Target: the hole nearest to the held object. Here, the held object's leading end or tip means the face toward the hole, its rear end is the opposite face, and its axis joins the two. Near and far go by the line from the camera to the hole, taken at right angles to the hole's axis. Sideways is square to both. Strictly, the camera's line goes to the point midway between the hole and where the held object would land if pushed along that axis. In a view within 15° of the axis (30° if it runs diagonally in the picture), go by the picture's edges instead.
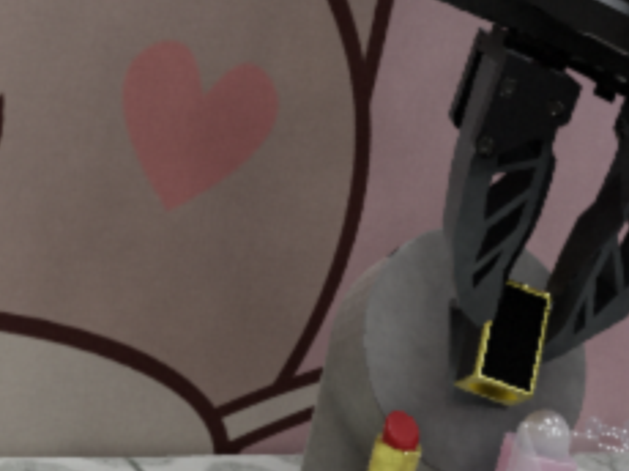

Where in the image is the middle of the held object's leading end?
(492, 346)
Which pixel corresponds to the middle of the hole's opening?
(479, 353)
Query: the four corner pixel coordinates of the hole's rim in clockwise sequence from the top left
(449, 296), (507, 306), (507, 410), (448, 401)
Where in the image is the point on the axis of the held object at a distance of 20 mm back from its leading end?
(513, 335)
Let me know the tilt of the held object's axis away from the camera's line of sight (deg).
23°
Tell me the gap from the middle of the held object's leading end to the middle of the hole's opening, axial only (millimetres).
12 mm
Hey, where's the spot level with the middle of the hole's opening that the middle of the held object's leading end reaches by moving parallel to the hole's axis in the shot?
(477, 352)
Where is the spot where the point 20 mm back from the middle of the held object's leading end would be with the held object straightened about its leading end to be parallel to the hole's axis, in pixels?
(518, 334)
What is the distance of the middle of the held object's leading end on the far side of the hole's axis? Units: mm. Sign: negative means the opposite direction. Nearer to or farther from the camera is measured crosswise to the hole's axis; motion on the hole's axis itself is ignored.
-1
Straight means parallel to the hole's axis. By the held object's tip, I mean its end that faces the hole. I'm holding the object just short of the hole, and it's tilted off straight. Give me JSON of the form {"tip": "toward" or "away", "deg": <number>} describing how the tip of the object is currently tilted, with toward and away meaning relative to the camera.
{"tip": "away", "deg": 6}
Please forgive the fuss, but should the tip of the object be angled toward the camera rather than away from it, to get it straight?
Yes
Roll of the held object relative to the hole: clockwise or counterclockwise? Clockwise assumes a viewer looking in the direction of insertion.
Clockwise
